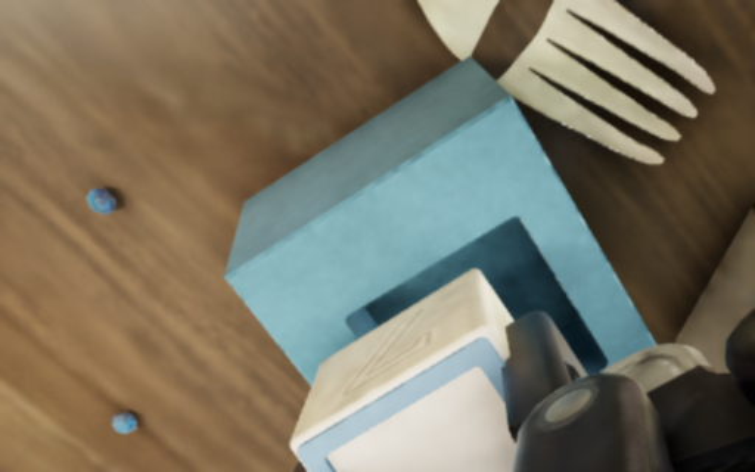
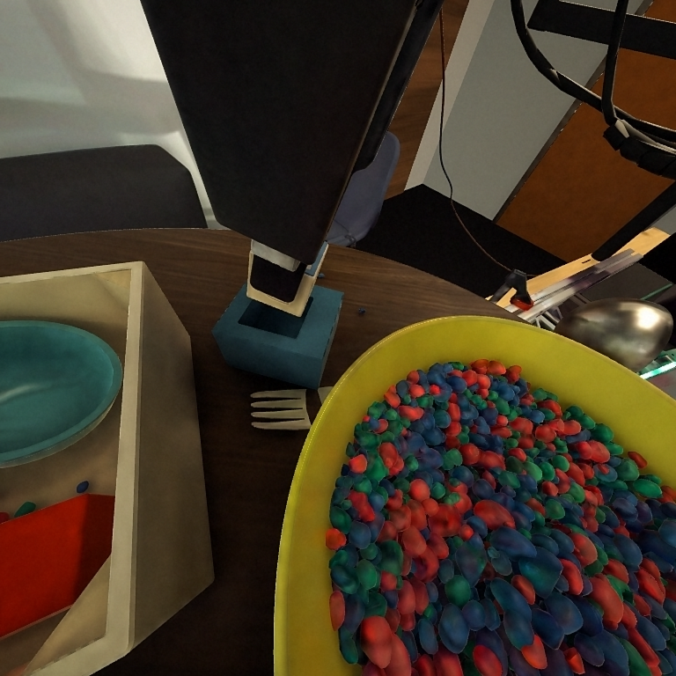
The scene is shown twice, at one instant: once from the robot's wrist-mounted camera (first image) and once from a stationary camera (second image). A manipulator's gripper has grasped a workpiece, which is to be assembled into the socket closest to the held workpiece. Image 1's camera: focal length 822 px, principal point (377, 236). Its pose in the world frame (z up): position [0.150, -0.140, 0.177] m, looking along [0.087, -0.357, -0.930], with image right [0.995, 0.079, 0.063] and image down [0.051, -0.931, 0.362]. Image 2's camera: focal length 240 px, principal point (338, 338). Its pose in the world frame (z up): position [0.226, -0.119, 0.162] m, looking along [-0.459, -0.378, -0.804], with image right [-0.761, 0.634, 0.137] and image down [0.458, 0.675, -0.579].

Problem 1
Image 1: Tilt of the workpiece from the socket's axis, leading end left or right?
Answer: right
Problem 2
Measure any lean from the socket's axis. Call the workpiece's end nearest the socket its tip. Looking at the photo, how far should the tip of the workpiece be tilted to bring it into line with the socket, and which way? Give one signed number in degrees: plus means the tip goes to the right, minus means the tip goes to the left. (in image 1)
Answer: -4°
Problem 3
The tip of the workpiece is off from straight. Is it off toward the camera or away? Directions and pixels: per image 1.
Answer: away
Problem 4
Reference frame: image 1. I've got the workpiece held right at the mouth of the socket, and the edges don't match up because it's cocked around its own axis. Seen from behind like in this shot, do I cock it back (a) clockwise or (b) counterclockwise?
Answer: a
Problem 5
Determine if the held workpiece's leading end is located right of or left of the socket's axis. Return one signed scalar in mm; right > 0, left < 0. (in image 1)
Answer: -7.3
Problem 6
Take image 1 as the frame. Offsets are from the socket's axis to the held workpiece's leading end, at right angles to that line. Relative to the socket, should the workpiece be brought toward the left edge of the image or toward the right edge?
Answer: It should be brought toward the right edge.
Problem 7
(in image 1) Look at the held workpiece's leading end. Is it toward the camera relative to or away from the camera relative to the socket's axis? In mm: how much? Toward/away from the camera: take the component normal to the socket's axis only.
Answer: 1.1 mm away
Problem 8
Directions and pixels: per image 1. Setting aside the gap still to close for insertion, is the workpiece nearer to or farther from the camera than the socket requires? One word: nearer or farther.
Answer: farther
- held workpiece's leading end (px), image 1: (448, 389)
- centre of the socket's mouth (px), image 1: (479, 342)
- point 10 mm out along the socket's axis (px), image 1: (490, 372)
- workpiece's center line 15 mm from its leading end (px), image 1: (450, 430)
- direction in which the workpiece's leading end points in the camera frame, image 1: [0.07, -0.20, 0.98]
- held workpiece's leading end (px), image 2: (283, 289)
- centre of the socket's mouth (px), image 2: (278, 309)
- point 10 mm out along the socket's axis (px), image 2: (277, 297)
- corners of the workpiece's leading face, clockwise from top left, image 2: (267, 263), (314, 283), (300, 318), (245, 296)
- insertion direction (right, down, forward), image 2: [-0.14, 0.58, 0.80]
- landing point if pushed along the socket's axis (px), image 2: (283, 301)
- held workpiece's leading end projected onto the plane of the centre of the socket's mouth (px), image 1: (440, 360)
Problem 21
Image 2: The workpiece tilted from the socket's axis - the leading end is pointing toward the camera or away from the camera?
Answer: away
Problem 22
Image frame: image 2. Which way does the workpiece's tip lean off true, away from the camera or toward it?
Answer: Away
